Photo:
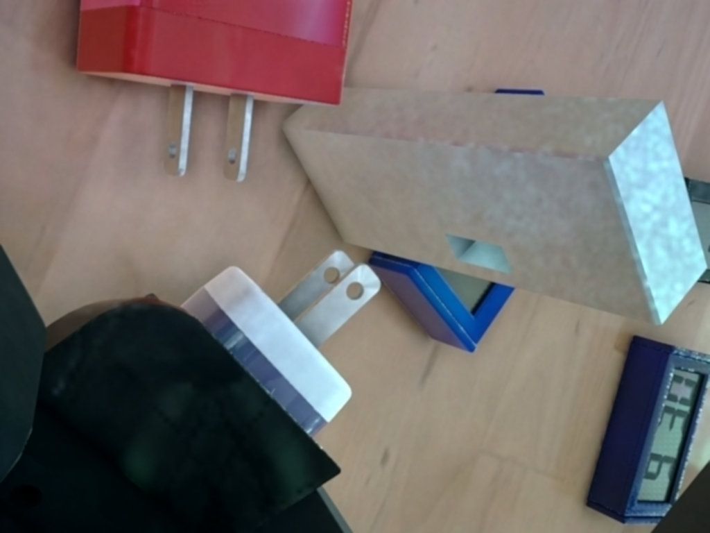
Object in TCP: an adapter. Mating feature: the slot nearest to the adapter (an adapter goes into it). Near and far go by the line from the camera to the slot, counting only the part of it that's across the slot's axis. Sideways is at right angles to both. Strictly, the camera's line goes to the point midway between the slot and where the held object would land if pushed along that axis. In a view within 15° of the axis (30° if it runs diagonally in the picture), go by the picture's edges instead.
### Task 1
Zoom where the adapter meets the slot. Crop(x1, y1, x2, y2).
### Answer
crop(250, 50, 660, 460)
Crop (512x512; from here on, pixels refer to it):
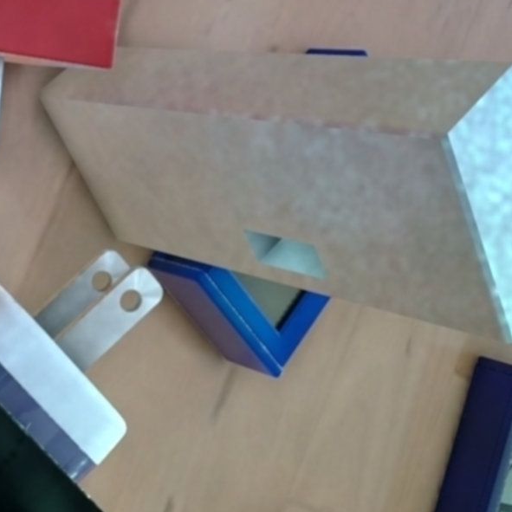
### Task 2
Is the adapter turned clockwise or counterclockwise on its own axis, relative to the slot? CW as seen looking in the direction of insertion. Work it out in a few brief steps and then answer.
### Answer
Across its leading end, its midline runs from [125, 252] to [149, 282]
Matched to the slot, that would run from [126, 254] to [148, 281]
So it's rolled about 11° counterclockwise
So: Counterclockwise
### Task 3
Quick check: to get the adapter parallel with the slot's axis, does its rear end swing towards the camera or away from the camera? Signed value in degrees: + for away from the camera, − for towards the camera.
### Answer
-16
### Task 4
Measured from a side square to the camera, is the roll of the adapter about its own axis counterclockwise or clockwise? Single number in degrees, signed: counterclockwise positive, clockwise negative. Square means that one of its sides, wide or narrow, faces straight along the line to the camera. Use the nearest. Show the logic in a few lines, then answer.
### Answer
Across its leading end, its midline runs from [125, 252] to [149, 282]
Square to the camera, that would run from [123, 252] to [151, 283]
So it's rolled about 23° clockwise
So: -23
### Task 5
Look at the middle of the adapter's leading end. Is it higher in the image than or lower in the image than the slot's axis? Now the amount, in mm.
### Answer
14.0 mm higher
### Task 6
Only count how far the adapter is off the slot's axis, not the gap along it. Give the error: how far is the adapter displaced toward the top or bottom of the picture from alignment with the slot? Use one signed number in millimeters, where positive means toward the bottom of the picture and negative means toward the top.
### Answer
-14.0 mm
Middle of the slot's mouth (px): [284, 254]
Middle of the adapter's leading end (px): [137, 268]
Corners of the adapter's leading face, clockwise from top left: [109, 244], [142, 262], [167, 293], [133, 272]
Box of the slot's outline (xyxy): [243, 229, 328, 280]
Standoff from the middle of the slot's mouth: 19.2 mm
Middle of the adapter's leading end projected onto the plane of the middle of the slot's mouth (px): [220, 188]
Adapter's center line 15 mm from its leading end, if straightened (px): [66, 335]
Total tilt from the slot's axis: 16°
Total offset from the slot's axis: 14.0 mm
